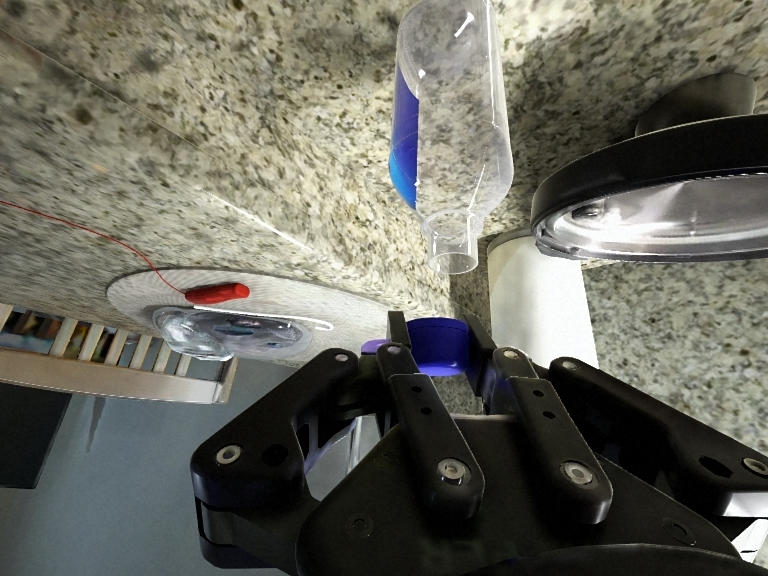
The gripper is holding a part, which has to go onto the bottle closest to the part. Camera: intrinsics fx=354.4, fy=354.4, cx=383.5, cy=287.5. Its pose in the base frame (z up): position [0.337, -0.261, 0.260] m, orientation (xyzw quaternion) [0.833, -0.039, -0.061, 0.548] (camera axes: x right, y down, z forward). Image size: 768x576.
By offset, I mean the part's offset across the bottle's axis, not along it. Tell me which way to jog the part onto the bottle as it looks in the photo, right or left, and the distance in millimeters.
Right, 8.9 millimeters

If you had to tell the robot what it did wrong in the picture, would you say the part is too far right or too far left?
I'd say it's too far left.

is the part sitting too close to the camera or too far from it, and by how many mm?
too close to the camera, 7.1 mm

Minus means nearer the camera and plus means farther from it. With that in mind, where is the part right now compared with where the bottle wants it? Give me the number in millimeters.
-7.1 mm

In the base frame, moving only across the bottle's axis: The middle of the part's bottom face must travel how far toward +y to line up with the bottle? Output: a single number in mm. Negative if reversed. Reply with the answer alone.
-6.8

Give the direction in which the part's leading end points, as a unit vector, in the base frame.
[-0.03, 0.01, -1.00]

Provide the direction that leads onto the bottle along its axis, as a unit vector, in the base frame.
[0.00, 0.00, -1.00]
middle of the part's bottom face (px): (433, 327)
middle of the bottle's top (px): (452, 263)
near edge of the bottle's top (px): (452, 251)
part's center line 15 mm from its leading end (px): (434, 360)
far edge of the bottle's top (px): (451, 274)
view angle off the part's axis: 73.6 degrees
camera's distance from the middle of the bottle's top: 18.3 cm
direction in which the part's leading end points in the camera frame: [0.03, -0.92, 0.38]
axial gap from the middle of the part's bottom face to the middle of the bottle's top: 35.6 mm
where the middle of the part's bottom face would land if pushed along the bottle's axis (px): (434, 257)
